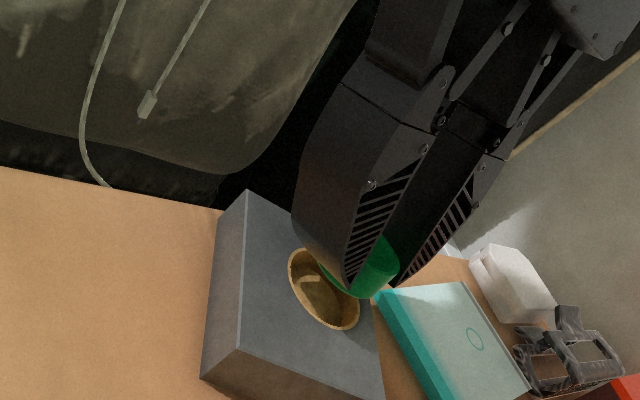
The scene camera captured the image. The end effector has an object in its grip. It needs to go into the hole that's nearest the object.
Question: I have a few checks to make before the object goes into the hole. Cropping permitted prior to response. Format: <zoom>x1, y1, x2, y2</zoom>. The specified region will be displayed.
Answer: <zoom>250, 220, 410, 380</zoom>
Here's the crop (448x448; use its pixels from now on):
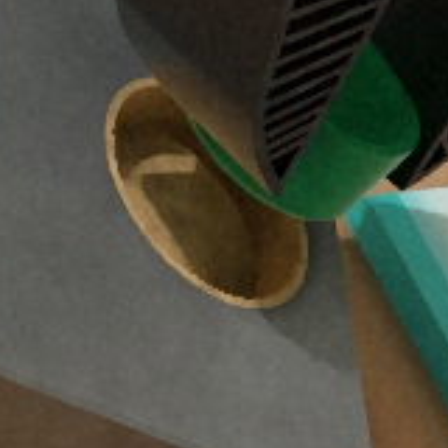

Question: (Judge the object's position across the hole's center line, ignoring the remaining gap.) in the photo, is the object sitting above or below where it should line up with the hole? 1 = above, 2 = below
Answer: 1

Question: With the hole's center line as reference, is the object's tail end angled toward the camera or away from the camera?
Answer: Away

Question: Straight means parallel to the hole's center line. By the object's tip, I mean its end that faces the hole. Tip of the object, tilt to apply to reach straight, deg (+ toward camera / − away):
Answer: -3°

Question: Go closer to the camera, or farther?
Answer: Closer.

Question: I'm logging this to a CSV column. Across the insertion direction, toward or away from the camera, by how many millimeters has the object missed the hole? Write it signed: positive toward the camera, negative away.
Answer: -10.8

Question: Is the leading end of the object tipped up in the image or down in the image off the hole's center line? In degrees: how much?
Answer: Down, 6 degrees

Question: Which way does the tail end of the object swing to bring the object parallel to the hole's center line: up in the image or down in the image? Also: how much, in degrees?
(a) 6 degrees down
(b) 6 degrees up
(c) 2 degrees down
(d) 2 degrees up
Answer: a
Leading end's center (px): (262, 137)
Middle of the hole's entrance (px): (210, 188)
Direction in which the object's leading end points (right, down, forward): [-0.60, 0.68, 0.42]
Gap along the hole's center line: 4.7 mm
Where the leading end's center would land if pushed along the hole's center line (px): (240, 155)
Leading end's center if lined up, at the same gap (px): (233, 169)
